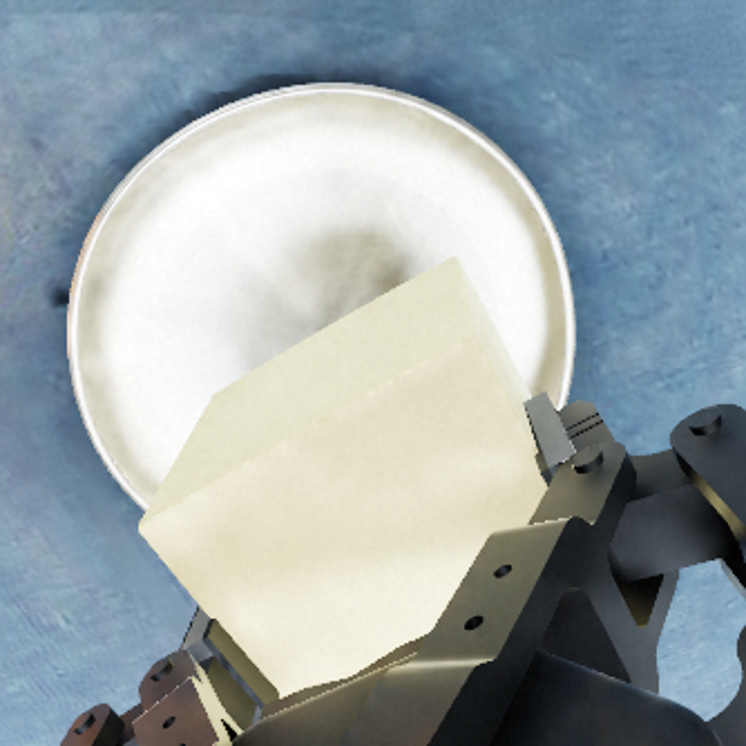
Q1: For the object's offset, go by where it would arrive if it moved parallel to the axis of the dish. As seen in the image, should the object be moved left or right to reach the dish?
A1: Left

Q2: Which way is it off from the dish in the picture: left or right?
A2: Right

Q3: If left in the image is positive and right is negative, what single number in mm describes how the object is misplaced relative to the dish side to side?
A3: -16.6 mm

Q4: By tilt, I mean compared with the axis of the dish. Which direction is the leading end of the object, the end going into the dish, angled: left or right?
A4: right

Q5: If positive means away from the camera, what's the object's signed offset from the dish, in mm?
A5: +22.4 mm

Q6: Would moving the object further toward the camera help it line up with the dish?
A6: Yes
